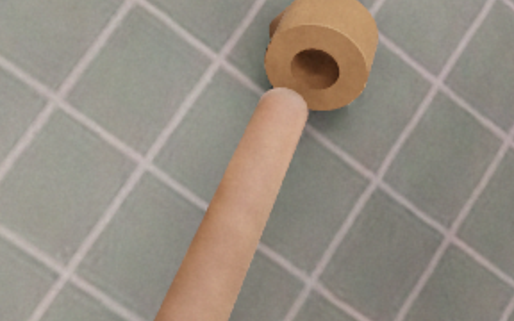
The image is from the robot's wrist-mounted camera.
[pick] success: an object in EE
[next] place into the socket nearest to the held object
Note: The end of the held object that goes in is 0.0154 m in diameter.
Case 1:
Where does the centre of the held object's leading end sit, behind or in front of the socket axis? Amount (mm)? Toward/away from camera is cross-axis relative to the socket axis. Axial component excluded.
0 mm

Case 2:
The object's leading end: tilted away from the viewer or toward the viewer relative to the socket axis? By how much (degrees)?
toward, 1.1°

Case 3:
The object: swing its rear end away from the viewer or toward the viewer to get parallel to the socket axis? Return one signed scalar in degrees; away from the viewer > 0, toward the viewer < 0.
-1.1

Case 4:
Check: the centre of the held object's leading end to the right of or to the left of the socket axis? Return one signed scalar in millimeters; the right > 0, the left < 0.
-4

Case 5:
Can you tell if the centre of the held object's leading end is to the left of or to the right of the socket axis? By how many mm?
left, 4 mm

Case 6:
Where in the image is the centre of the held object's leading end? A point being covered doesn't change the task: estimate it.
(286, 102)

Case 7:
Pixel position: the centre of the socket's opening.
(314, 69)

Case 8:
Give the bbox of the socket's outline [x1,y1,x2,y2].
[290, 48, 339, 89]

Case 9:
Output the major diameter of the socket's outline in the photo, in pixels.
50 px

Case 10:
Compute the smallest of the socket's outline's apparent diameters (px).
40 px

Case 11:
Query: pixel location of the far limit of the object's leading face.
(280, 117)

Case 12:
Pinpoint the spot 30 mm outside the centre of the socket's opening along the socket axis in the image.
(291, 128)

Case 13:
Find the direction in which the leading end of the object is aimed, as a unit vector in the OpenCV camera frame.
[0.35, -0.68, 0.65]

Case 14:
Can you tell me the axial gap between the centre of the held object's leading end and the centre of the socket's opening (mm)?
21 mm

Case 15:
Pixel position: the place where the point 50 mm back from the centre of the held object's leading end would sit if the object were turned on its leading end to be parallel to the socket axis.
(236, 223)

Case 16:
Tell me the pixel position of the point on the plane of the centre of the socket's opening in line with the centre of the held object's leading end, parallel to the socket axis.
(302, 64)
